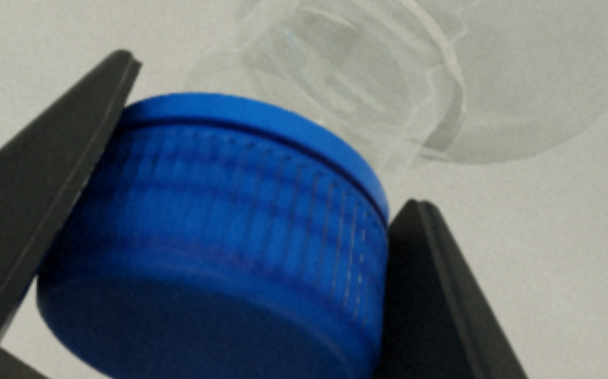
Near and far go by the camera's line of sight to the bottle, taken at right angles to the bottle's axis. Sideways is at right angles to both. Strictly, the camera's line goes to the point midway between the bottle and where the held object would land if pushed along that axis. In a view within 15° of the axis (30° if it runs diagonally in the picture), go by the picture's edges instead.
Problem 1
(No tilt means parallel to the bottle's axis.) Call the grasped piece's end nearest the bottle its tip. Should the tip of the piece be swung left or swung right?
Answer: It should be swung right.
